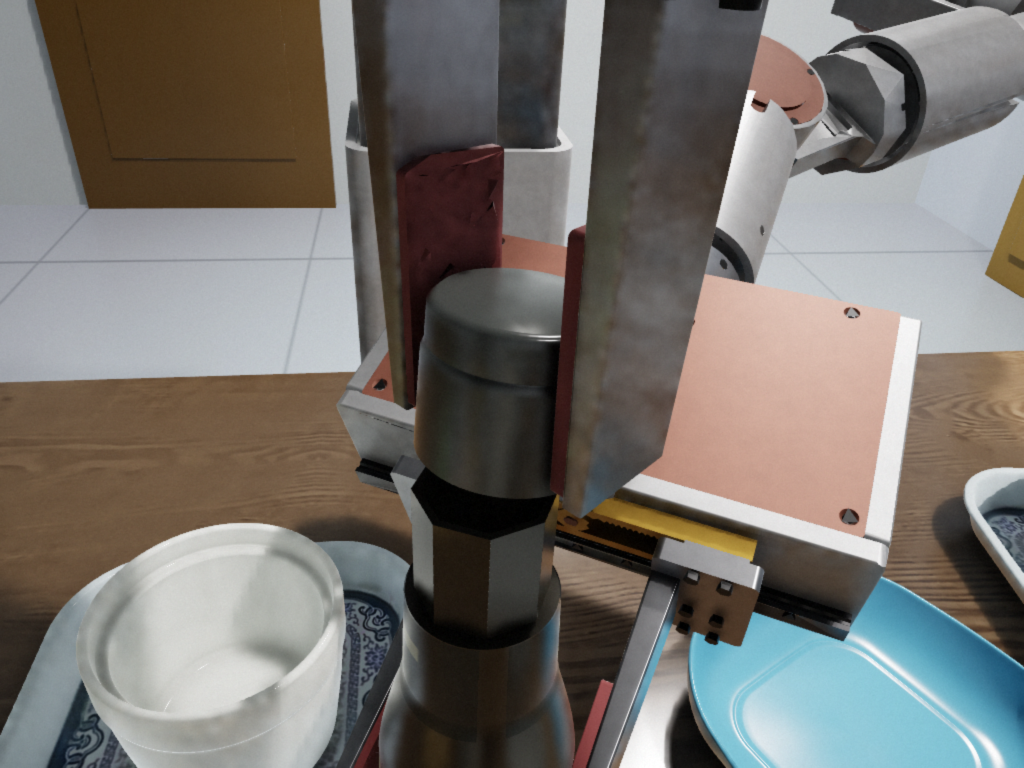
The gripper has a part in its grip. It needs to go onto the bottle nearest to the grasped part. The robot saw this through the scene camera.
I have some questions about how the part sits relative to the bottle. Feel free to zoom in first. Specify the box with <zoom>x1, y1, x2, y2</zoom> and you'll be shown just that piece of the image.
<zoom>250, 260, 690, 700</zoom>
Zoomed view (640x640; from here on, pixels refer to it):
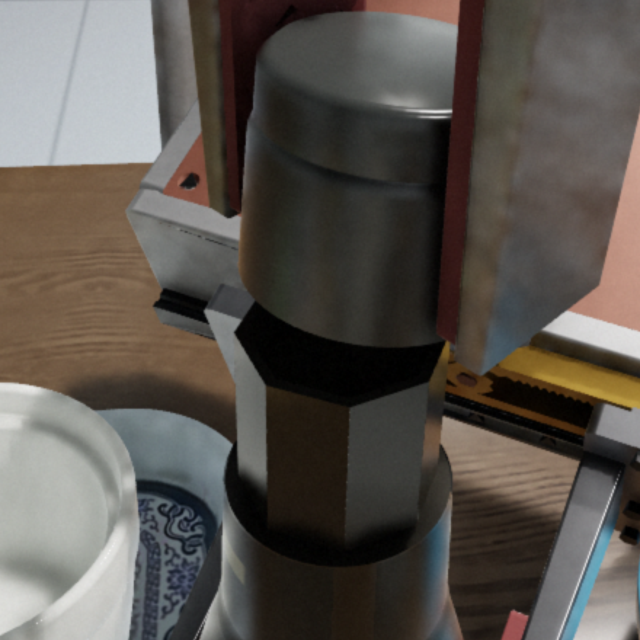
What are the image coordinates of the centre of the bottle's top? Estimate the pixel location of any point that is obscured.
(343, 330)
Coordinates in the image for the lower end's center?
(370, 268)
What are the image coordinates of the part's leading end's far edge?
(371, 205)
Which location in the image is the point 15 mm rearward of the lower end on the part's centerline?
(385, 154)
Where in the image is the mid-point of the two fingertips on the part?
(397, 237)
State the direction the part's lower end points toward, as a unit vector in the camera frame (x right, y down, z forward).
[-0.11, 0.88, 0.46]
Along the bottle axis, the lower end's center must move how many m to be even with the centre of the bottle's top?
0.0070 m
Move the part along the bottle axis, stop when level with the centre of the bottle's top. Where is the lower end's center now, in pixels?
(368, 314)
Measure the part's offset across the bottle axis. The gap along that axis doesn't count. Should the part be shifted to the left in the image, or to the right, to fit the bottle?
It should be shifted to the left.
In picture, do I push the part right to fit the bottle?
No
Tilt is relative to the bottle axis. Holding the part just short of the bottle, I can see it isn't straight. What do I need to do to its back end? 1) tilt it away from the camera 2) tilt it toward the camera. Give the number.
2
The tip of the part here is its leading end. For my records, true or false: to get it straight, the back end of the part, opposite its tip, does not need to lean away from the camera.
True
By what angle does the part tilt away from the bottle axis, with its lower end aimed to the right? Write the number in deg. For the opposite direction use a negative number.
-4
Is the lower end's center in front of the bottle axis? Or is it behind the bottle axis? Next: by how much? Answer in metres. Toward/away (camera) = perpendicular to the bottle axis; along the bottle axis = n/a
0.0031 m behind
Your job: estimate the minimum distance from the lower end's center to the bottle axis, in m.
0.0043
